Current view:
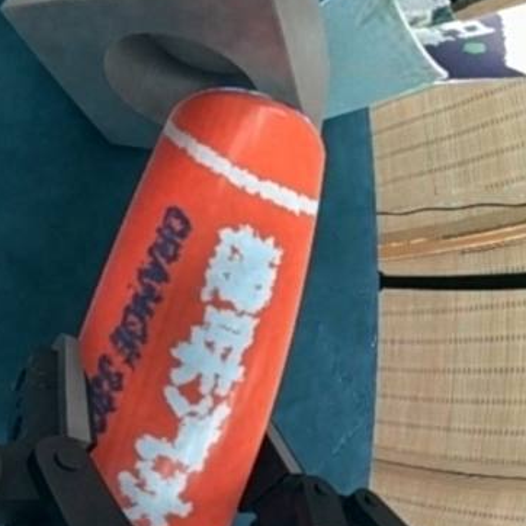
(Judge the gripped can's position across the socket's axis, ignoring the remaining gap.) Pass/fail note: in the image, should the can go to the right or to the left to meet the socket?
To the left

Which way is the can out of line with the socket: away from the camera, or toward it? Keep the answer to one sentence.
It is out of line away from the camera.

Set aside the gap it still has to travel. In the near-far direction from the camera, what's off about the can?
It's too far from the camera.

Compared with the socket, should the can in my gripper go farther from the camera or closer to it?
It should go closer to the camera.
